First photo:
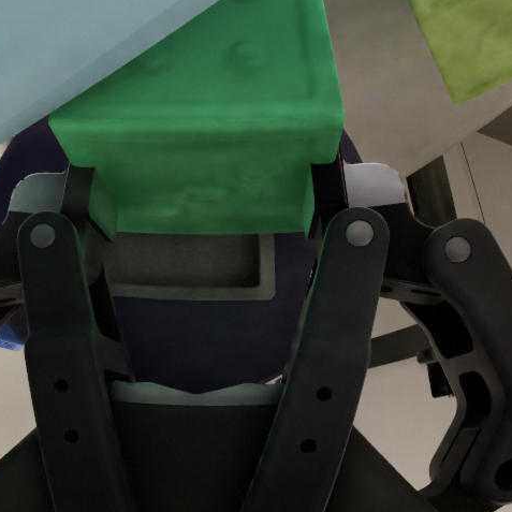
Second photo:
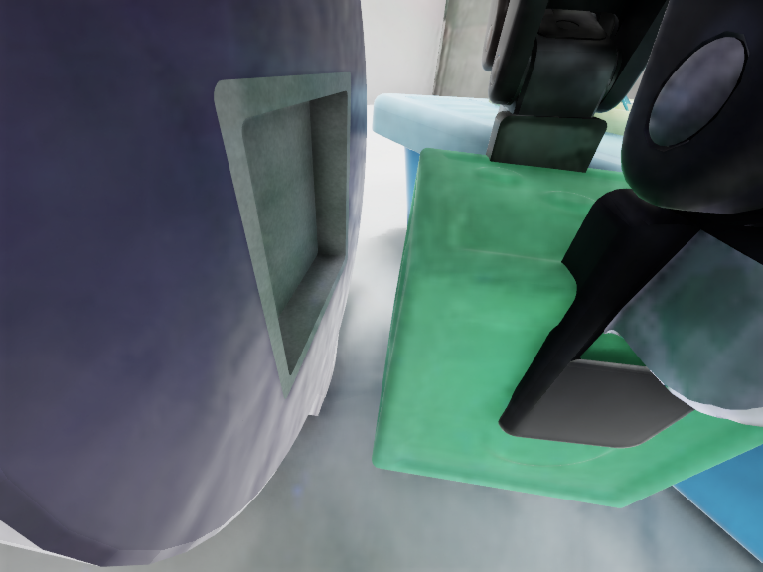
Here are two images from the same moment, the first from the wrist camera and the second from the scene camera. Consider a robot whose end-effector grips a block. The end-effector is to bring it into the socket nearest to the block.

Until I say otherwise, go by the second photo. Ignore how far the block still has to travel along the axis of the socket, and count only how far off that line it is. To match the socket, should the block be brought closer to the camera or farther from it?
Farther

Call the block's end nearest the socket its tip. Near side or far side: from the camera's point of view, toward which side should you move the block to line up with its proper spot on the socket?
Far side

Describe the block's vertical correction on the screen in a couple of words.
Move it up
